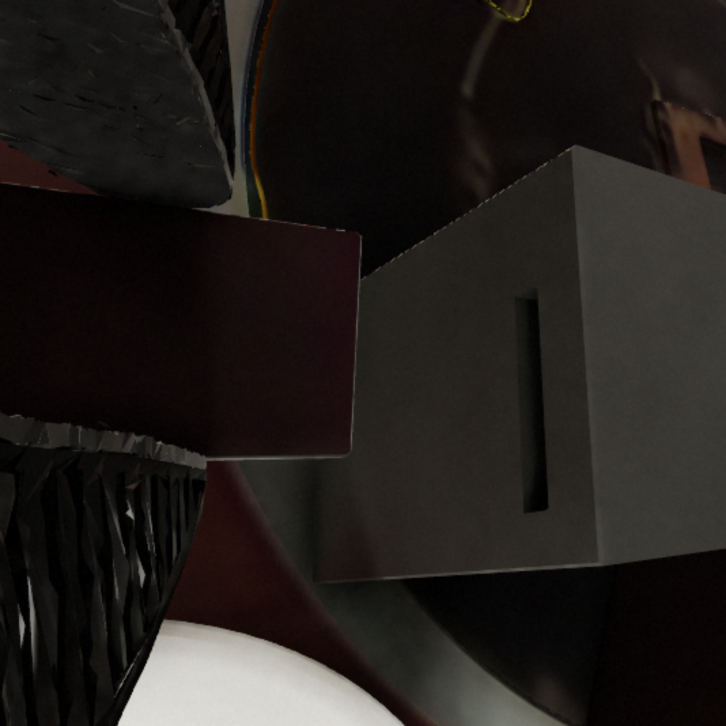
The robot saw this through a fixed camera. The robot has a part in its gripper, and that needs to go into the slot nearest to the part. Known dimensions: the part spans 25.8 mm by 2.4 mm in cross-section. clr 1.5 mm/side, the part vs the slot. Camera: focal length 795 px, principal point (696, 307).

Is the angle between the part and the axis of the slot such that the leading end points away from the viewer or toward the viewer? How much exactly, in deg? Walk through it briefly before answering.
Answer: If it were straight, the part would be seen about 67° from end-on
It's seen about 75° from end-on
Its back end leans 75 - 67 = 8° away from the viewer, so its leading end points toward the viewer
Final answer: toward, 8°
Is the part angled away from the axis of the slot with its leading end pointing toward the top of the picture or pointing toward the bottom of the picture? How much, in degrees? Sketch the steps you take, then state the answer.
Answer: Leading end at (355, 342)
30 mm back along its center line: (10, 319)
If it were straight, that would be at (13, 311)
The difference has a component of 6.7 px toward the bottom of the picture
At about 11.27 px/mm, that's 6.7 / 11.27 = 0.6 mm
Its back end leans asin(0.6 / 30) = 1° that way, so its leading end points toward the top of the picture
Final answer: up, 1°
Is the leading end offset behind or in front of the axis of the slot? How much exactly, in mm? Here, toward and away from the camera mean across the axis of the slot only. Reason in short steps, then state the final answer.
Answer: Leading end at (355, 342), slot at (530, 397)
Gap along the axis ≈ 21.5 mm
Pushed straight in, it lands at (516, 356)
Its miss has a component of 18.2 px away from the viewer
Scale that way ≈ 4.33 px/mm
Offset = 18.2 / 4.33 = 4.2 mm
Final answer: behind, 4.2 mm
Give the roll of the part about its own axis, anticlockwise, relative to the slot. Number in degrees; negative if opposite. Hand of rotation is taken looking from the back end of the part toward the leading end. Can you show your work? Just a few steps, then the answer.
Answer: Across its leading end, its midline runs from (350, 456) to (359, 235)
Matched to the slot, that would run from (352, 456) to (357, 237)
So it's rolled about 3° clockwise
Final answer: -3
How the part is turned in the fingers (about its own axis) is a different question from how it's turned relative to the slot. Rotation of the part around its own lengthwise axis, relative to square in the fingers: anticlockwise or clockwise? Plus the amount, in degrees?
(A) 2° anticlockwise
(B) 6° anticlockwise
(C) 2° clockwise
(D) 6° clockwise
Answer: C
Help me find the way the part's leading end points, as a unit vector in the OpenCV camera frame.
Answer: [0.78, 0.10, 0.61]
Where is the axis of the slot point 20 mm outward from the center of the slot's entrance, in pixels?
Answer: (379, 390)
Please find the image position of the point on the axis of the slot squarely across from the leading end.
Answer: (366, 389)
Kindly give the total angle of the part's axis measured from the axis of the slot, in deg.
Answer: 8°
